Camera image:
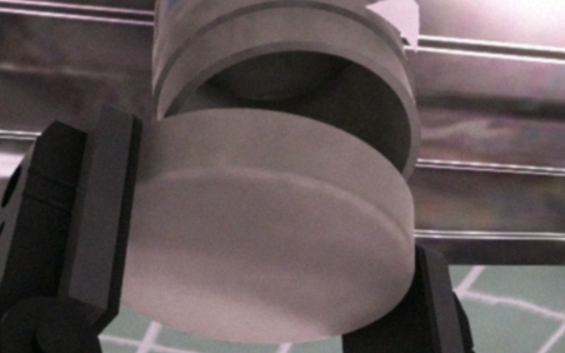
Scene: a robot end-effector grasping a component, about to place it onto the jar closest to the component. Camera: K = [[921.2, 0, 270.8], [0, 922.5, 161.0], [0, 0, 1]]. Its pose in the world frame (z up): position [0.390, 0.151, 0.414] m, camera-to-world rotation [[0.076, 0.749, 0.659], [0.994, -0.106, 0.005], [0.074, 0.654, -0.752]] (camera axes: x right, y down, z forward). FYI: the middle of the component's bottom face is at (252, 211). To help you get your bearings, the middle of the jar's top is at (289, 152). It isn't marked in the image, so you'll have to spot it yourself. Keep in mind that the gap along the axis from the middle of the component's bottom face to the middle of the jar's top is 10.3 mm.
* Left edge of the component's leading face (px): (96, 207)
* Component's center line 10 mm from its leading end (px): (247, 262)
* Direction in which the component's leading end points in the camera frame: [0.07, -0.80, 0.60]
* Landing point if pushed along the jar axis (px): (249, 170)

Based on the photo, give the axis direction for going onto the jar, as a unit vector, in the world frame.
[0.00, 0.00, -1.00]

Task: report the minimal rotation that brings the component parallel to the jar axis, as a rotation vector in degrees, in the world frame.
[-9, -11, 0]

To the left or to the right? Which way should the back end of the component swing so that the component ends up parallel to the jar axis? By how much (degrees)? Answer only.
9° right

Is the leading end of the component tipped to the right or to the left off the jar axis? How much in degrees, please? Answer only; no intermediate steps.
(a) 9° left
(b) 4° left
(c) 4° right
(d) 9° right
d

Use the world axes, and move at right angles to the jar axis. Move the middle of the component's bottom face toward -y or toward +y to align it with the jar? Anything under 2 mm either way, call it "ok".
+y

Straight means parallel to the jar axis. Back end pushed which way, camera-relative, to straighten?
Toward the camera.

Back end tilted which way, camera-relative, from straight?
Away from the camera.

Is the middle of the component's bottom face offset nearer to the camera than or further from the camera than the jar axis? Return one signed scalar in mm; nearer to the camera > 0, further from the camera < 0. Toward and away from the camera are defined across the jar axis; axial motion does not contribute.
-3.0
